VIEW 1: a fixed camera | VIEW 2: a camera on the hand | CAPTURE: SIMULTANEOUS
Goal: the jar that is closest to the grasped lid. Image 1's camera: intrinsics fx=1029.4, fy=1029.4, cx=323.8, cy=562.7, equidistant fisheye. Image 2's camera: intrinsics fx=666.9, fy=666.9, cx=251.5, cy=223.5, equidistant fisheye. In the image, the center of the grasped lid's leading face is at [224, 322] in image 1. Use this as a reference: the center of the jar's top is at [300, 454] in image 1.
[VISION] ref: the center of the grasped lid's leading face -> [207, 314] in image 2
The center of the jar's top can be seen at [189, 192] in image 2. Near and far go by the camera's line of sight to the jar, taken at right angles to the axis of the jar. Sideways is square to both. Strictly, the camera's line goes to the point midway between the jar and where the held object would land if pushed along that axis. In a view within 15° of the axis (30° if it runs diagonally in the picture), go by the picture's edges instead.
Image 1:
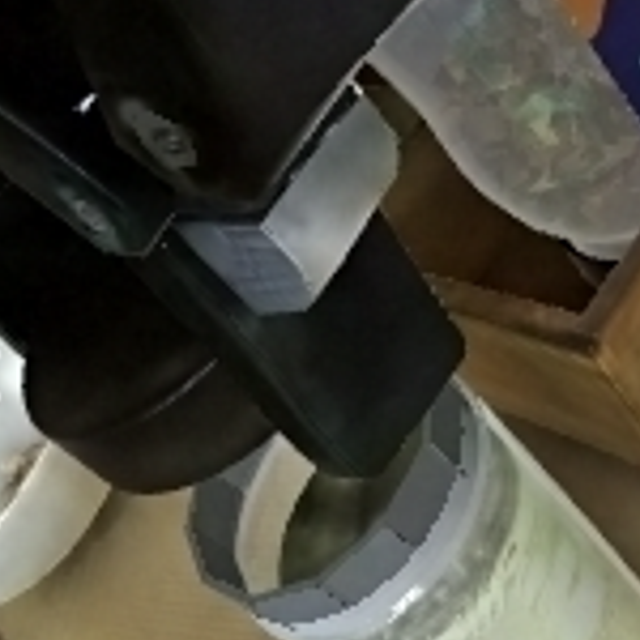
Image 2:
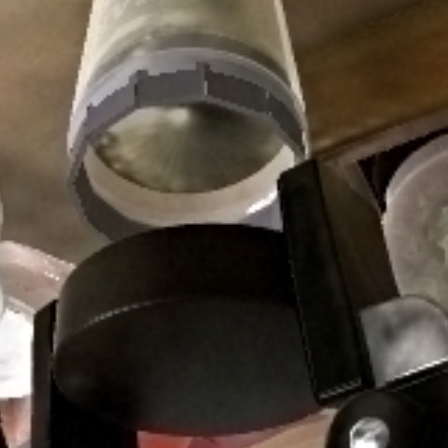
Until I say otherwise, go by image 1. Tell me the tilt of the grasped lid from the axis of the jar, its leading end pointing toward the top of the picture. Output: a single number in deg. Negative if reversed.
-3
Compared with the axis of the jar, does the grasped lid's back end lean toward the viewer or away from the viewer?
toward
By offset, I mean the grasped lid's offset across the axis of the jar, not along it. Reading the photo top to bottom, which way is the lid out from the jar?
Toward the top
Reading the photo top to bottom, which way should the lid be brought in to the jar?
Toward the bottom
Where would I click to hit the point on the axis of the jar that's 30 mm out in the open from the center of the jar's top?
[148, 338]
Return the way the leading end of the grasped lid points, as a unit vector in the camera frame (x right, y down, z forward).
[0.58, 0.45, 0.68]
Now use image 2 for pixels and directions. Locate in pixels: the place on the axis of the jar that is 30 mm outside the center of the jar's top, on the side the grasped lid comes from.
[192, 325]
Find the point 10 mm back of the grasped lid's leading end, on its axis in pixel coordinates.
[208, 365]
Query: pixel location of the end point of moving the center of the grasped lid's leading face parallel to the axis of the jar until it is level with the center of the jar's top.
[202, 217]
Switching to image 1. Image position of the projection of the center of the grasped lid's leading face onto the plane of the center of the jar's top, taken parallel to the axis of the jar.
[334, 414]
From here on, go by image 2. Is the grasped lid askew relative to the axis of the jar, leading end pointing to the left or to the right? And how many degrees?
1° right
